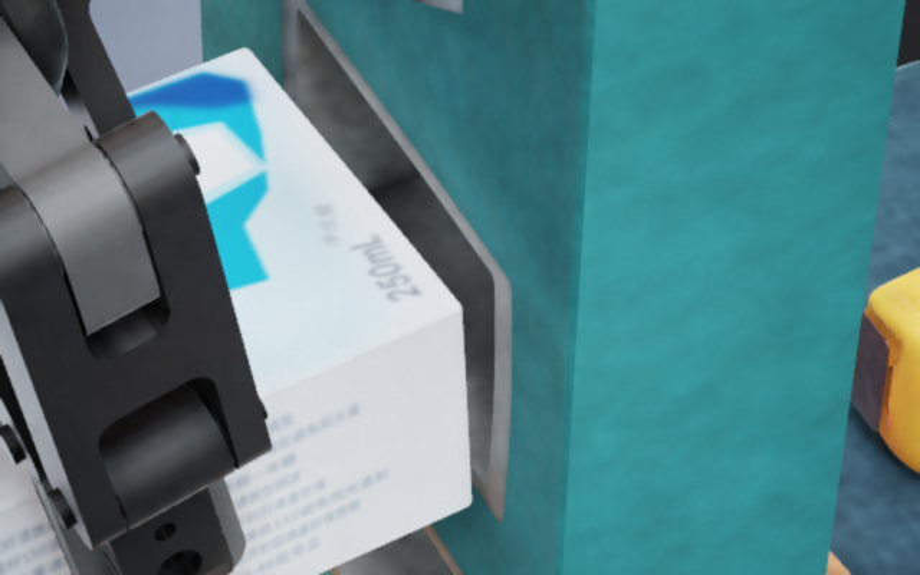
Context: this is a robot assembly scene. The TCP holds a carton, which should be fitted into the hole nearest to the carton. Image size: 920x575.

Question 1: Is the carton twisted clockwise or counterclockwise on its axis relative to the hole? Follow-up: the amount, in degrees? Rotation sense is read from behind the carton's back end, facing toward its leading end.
Counterclockwise, 0.2 degrees
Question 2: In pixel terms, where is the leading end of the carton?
[360, 269]
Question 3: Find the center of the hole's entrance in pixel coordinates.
[391, 242]
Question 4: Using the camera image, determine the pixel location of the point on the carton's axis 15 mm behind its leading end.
[266, 309]
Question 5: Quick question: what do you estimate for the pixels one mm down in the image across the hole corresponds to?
7.0
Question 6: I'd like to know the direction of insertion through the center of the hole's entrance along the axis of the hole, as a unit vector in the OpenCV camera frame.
[0.90, -0.29, 0.33]
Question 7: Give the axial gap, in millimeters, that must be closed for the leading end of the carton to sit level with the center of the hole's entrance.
6 mm
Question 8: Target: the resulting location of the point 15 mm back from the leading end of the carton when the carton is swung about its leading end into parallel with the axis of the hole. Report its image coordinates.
[263, 300]
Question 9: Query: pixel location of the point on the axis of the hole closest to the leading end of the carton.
[354, 254]
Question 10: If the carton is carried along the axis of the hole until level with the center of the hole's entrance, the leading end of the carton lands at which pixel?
[396, 258]
